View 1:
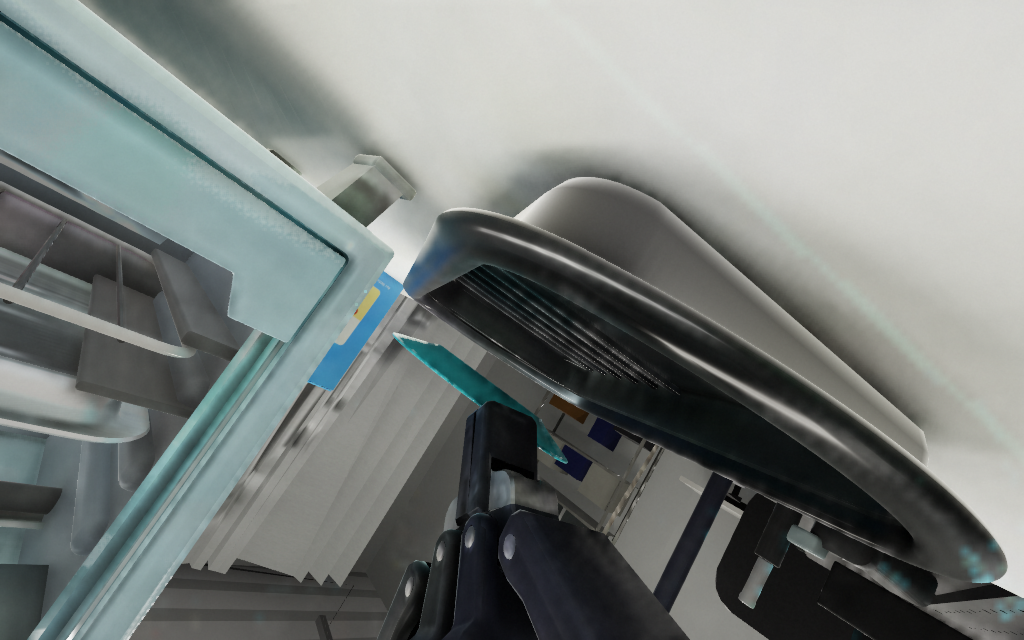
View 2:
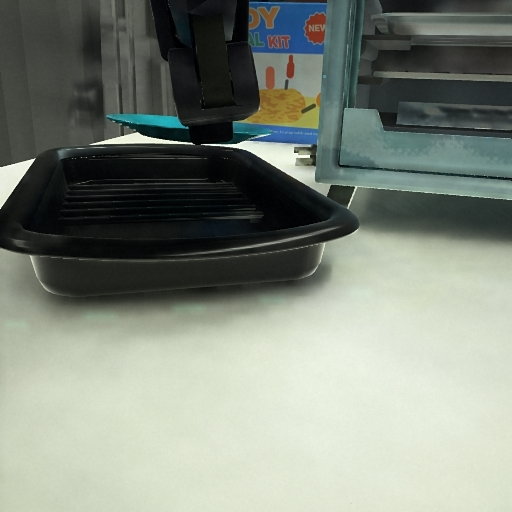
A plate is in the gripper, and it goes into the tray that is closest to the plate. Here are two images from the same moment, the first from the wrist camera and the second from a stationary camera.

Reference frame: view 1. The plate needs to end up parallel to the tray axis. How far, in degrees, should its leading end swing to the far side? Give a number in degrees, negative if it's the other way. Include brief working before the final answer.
If it were straight, the plate would be seen about 90° from end-on
It's seen about 90° from end-on
Its rear end leans 90 - 90 = 0°
=> 0
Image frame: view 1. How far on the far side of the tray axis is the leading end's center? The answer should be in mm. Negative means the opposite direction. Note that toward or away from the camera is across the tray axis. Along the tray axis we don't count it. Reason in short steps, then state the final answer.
View 1: leading end at (490, 381), tray at (555, 372)
View 2: leading end at (190, 137), tray at (165, 175)
Let g be the gap along the axis, d the offset away from view 1's camera, and s the offset to the right in view 1
s ≈ -23.5 mm
In view 1 it looks 19.5 mm out along the axis: 1.0 g + 0.1 d + 0.01 s = 19.5
In view 2 it looks 15.5 mm across the axis (right is positive): -0.44 d - 0.9 s = 15.5
Solving: g = 18.5 mm, d = 12.8 mm
=> +12.8
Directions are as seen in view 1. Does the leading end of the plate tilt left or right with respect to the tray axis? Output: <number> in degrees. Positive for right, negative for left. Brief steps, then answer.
Leading end at (490, 381)
10 mm back along its center line: (477, 399)
If it were straight, that would be at (479, 400)
The difference has a component of 1.8 px left
At about 2.12 px/mm, that's 1.8 / 2.12 = 0.8 mm
Its rear end leans asin(0.8 / 10) = 5° that way, so its leading end points right
=> +5
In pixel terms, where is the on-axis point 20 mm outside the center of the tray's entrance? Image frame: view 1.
(532, 412)
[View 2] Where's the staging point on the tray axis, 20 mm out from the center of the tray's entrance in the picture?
(164, 139)
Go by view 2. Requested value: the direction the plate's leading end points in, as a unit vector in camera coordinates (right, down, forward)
[-0.10, 0.95, 0.30]
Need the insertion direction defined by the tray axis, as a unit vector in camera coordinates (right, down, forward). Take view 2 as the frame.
[-0.03, 0.94, 0.34]
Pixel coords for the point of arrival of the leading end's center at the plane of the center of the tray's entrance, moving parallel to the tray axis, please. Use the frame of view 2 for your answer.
(191, 168)
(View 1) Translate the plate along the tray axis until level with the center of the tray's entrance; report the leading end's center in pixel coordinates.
(510, 348)
